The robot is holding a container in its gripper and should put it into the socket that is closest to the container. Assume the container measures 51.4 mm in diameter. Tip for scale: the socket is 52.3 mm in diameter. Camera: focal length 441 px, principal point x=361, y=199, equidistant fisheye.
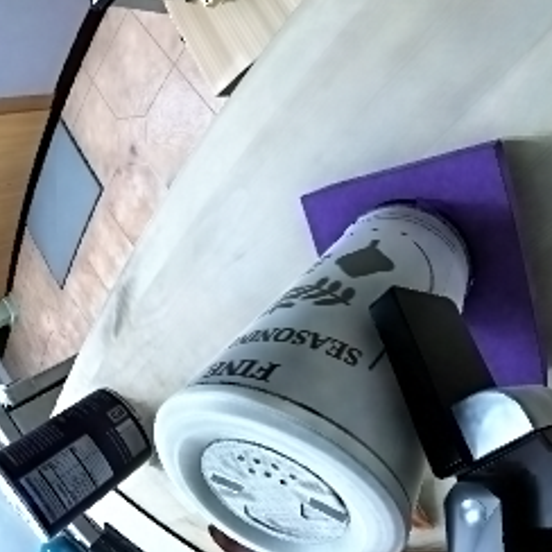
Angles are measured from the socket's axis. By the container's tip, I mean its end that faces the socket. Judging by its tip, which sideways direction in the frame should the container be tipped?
Right
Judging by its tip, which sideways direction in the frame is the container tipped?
Left
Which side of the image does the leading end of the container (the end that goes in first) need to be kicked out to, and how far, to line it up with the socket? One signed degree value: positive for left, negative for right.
-4°
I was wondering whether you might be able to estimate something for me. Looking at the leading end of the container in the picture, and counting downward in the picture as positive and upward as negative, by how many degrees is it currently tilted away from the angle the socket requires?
-3°
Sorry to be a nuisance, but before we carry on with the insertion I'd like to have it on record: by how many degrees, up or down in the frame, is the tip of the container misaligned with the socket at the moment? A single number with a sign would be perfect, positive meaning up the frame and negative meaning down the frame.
+3°
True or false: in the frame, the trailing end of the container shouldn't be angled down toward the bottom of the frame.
True
